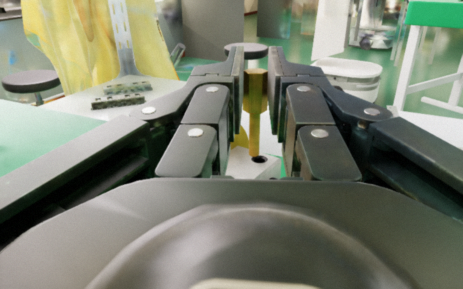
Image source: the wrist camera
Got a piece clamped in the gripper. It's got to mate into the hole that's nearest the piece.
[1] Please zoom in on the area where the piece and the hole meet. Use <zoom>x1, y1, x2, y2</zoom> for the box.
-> <zoom>190, 80, 290, 180</zoom>
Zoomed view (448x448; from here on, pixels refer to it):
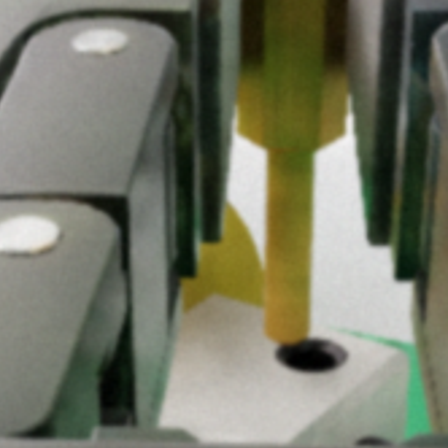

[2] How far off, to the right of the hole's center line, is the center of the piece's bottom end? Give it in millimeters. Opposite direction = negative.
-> -3

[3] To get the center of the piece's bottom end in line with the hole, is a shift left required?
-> No

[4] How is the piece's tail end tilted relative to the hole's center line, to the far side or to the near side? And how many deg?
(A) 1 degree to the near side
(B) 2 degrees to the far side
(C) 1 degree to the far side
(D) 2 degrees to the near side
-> B

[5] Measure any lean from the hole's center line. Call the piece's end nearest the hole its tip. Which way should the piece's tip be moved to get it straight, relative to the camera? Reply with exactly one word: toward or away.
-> away

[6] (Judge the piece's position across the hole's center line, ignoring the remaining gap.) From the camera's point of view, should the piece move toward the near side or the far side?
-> Toward the far side.
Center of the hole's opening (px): (311, 354)
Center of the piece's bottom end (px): (286, 338)
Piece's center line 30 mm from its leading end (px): (292, 68)
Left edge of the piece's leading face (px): (263, 337)
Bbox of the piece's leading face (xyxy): [263, 328, 309, 348]
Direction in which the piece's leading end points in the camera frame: [0.01, 0.91, 0.41]
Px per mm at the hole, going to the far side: 4.4
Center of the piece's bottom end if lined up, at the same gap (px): (312, 327)
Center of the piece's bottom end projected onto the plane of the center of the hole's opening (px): (286, 366)
